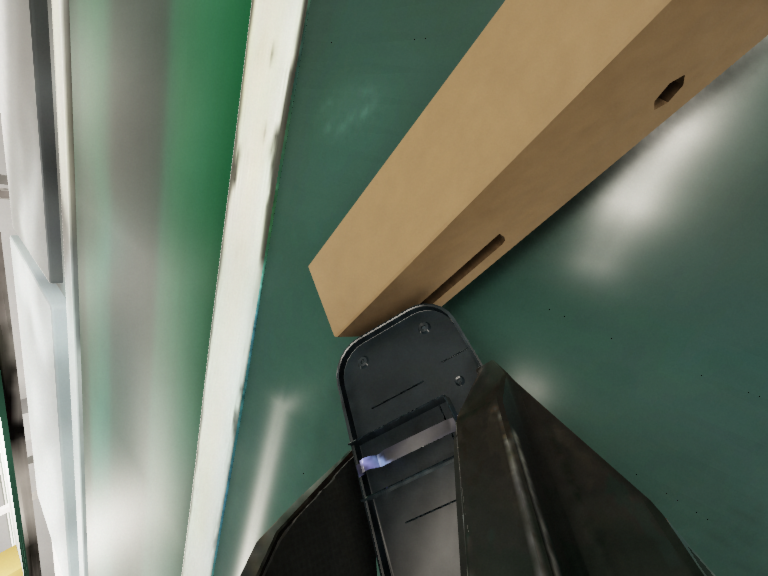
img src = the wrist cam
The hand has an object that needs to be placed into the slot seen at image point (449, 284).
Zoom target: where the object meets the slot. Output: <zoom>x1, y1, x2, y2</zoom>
<zoom>150, 160, 540, 550</zoom>
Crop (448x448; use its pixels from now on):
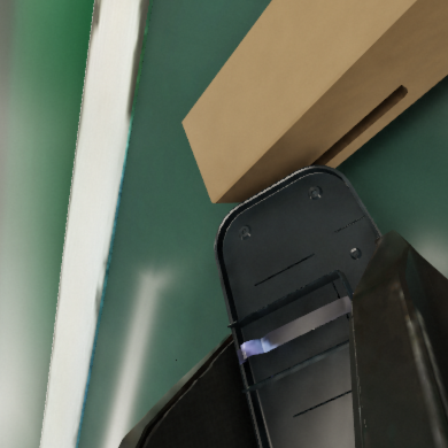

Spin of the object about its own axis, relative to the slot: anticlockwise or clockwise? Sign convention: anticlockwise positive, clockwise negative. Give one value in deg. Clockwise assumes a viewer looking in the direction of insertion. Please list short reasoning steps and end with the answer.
Across its leading end, its midline runs from [226, 215] to [315, 163]
Matched to the slot, that would run from [240, 219] to [303, 156]
So it's rolled about 24° clockwise
So: -24

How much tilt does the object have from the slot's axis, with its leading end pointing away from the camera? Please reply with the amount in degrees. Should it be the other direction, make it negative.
10

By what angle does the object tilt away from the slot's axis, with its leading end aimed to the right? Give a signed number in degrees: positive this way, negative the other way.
2

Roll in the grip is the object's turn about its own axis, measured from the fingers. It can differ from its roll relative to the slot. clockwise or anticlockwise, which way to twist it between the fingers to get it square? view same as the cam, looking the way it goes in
anticlockwise
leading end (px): [269, 190]
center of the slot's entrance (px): [343, 142]
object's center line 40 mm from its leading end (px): [331, 346]
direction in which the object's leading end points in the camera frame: [-0.31, -0.71, 0.63]
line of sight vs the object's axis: 58 deg
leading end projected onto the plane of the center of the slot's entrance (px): [266, 184]
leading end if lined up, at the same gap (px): [347, 147]
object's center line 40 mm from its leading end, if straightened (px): [343, 341]
